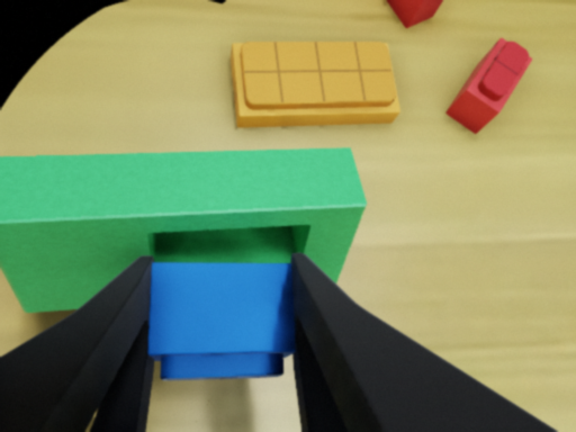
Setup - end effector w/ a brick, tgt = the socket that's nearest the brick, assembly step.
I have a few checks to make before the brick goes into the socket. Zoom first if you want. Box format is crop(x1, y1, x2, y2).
crop(10, 92, 350, 432)
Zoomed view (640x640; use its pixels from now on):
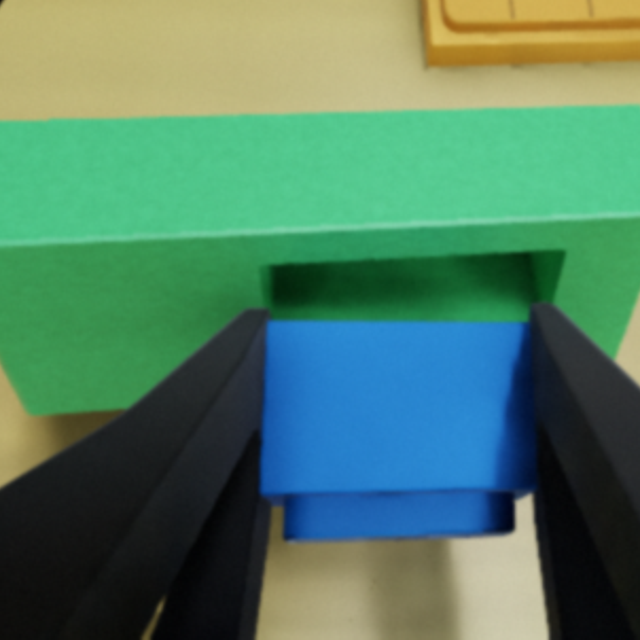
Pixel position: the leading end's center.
[399, 336]
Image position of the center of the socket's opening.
[413, 304]
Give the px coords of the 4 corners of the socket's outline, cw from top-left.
[258, 265], [567, 249], [544, 336], [270, 355]
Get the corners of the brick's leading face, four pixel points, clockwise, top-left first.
[264, 320], [537, 321], [514, 350], [270, 350]
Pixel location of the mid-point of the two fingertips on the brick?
[402, 347]
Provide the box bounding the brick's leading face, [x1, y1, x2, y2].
[264, 320, 537, 350]
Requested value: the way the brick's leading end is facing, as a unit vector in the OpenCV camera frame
[-0.04, -0.95, 0.32]
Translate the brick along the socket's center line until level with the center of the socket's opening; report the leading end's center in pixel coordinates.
[396, 306]
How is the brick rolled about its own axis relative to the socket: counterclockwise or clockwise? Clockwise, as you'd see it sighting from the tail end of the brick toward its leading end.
Clockwise
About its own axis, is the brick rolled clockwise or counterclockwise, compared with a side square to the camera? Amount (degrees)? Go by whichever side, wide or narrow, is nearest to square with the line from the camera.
4 deg clockwise
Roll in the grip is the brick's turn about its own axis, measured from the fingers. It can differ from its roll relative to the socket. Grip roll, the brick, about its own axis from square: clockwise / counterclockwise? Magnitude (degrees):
6 deg clockwise
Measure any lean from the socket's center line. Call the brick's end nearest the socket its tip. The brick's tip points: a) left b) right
b
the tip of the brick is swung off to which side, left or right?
right
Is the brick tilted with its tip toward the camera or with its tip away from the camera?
It's tilted 17° with its tip toward the camera.
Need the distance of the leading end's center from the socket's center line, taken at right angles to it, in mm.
2.1
